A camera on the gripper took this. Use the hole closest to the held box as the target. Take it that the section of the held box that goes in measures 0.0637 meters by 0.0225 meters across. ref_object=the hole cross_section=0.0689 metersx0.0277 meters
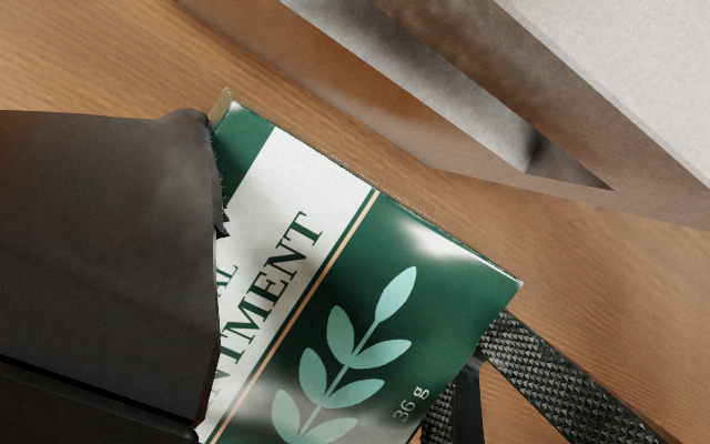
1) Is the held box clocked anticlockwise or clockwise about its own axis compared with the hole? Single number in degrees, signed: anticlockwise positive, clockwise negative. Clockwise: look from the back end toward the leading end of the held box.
1

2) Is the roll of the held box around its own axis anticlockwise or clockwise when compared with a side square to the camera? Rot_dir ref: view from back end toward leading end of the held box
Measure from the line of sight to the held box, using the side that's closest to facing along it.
Clockwise

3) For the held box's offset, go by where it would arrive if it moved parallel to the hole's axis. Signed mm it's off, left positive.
2.7 mm

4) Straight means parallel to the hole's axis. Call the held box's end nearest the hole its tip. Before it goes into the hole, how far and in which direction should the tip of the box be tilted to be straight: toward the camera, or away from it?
7° away from the camera

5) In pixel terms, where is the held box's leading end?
(380, 184)

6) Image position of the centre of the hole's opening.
(446, 94)

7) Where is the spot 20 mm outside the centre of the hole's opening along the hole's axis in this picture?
(394, 189)

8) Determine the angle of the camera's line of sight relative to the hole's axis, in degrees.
74

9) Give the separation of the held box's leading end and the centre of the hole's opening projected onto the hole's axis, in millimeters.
20.3

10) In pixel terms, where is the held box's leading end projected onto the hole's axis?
(393, 191)

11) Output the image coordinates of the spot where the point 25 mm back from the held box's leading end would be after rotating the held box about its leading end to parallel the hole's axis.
(315, 302)

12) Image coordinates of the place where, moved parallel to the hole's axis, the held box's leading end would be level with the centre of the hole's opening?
(434, 88)
